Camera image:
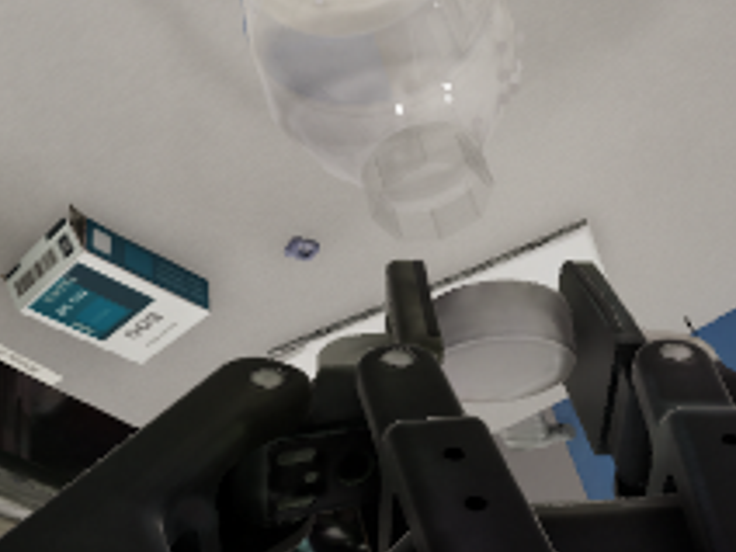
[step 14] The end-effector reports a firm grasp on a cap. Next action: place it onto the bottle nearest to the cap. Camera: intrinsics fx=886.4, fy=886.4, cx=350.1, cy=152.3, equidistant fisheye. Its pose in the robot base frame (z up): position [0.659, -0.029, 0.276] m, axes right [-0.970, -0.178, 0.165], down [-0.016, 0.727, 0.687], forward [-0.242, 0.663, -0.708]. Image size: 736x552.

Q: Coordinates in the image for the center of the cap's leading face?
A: (492, 317)
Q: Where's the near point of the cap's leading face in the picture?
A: (480, 278)
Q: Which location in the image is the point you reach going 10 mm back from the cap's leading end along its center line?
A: (497, 364)
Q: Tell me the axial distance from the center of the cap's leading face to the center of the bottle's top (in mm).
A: 19.3 mm
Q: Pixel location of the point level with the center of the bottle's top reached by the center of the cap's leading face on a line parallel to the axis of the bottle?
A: (467, 240)
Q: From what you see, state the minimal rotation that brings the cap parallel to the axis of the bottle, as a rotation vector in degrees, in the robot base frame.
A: [8, -8, 0]
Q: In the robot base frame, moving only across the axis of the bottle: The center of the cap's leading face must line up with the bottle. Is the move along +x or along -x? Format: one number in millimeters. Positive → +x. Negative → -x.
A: 10.2
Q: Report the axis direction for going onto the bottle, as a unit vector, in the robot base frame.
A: [0.00, 0.00, -1.00]
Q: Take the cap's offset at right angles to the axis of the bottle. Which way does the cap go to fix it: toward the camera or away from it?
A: Toward the camera, 14.8 mm.
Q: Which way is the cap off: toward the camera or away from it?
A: Away from the camera, 14.8 mm.
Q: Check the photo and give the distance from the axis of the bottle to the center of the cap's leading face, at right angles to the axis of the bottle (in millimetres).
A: 15.3 mm
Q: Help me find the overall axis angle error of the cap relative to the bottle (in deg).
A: 11°
